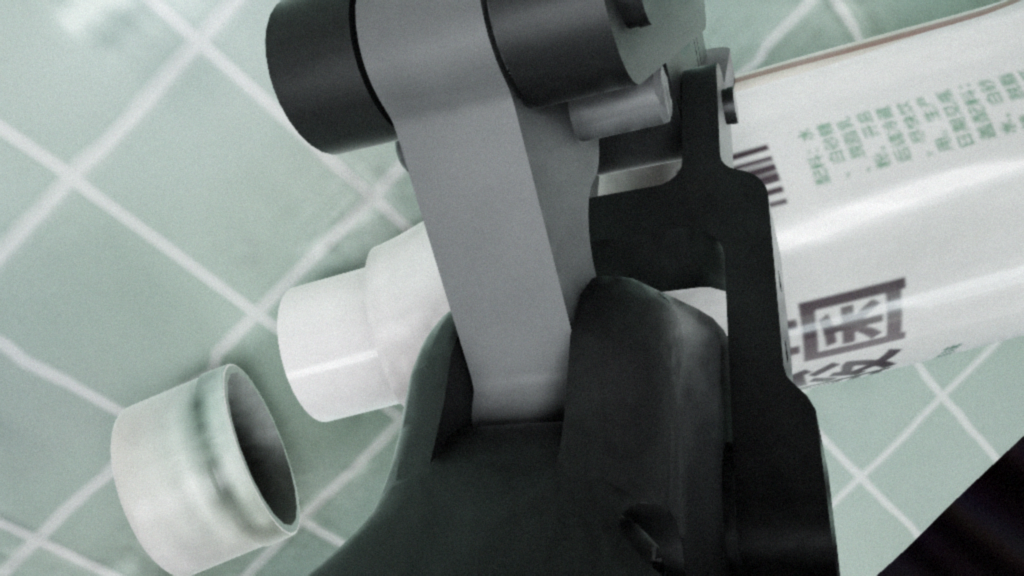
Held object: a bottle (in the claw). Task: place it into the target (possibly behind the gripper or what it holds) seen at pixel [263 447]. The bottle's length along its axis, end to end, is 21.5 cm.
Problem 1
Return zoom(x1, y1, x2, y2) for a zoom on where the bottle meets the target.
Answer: zoom(120, 130, 560, 570)
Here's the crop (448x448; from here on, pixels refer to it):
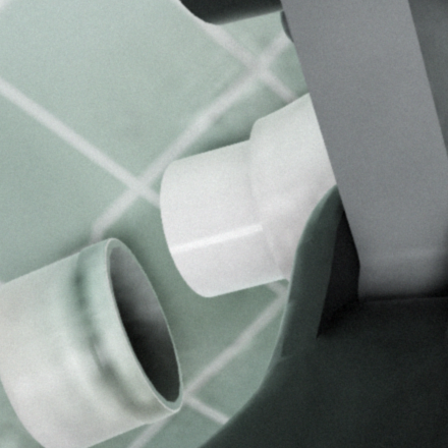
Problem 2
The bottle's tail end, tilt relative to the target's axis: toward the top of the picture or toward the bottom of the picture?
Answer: Down
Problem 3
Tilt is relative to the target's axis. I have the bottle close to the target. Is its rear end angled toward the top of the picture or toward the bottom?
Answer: Bottom
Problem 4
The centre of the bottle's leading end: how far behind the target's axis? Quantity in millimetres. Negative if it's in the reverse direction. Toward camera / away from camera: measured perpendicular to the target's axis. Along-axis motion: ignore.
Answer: 4.9
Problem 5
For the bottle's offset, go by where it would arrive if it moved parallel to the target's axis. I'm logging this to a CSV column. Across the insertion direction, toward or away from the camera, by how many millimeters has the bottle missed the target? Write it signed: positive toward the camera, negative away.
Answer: -4.9
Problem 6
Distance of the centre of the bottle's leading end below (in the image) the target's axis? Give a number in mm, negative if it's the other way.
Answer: -14.5
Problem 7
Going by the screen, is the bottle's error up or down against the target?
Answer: The error is up on the screen.
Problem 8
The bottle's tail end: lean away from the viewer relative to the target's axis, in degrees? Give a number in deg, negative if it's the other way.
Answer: -16
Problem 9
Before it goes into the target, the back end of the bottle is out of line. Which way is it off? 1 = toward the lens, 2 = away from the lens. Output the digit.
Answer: 1
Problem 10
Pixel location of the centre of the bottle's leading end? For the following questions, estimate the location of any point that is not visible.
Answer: [196, 227]
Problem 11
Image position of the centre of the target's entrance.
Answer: [146, 323]
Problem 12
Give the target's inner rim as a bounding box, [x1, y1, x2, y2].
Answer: [109, 246, 179, 402]
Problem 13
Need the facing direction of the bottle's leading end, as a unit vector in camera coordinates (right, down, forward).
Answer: [-0.96, 0.26, 0.14]
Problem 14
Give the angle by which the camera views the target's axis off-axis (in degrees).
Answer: 77
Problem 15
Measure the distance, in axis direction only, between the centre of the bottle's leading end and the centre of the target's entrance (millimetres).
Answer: 15.5
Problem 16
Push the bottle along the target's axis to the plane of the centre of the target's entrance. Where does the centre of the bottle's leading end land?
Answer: [126, 255]
